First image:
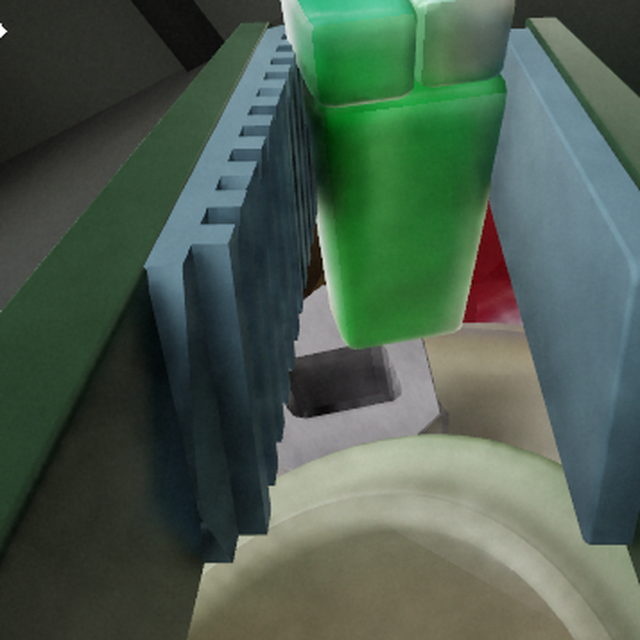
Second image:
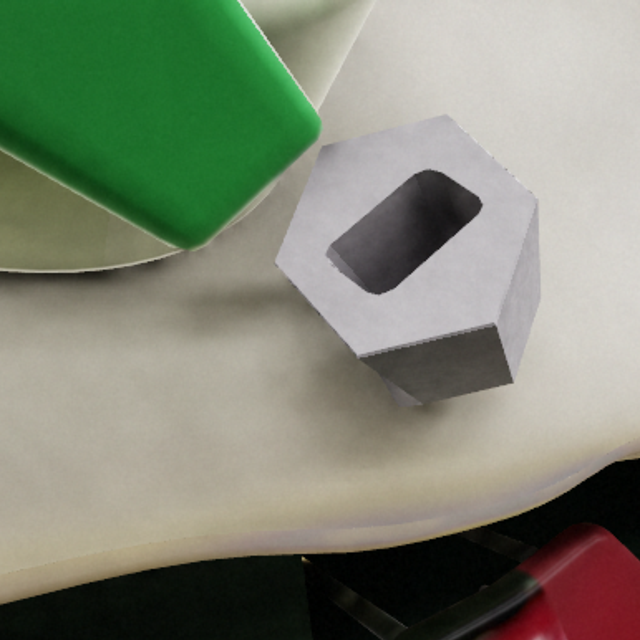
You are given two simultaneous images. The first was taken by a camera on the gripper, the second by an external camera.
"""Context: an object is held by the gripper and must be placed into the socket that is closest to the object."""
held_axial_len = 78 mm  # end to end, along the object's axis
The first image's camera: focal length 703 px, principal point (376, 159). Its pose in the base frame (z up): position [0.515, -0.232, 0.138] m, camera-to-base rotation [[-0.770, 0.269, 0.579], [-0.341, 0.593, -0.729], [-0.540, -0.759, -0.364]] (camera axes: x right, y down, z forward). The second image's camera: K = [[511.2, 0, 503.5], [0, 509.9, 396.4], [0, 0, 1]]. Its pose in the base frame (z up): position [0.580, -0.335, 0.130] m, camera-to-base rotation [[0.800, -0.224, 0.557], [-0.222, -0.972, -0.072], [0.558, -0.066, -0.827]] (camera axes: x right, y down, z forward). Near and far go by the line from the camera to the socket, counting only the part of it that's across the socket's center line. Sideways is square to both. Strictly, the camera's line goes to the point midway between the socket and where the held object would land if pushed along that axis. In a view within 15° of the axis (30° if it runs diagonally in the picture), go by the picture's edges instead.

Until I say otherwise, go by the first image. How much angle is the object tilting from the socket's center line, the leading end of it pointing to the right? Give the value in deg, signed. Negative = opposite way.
-4
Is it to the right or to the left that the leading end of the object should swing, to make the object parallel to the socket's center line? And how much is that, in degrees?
4° right
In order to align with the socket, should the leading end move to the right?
No
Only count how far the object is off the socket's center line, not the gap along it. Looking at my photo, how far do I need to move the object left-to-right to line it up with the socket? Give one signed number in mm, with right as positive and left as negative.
-13 mm
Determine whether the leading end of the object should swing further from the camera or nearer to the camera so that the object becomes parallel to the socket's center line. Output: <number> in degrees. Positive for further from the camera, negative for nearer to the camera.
-1
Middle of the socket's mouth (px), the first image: (338, 379)
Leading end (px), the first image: (395, 319)
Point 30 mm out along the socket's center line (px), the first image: (318, 323)
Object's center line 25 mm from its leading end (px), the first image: (399, 253)
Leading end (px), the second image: (235, 175)
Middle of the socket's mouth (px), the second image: (403, 229)
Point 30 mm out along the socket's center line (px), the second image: (327, 91)
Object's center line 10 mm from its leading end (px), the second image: (164, 113)
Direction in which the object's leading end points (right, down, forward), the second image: [0.15, 0.15, 0.98]
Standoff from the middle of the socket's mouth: 28 mm
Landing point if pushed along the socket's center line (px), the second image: (337, 277)
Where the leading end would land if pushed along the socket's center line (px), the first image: (401, 372)
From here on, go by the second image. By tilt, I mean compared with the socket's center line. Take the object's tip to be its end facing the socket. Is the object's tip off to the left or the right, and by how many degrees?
The right, 4°
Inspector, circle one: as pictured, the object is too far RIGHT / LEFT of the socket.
Left
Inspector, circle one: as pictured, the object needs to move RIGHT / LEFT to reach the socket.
Right
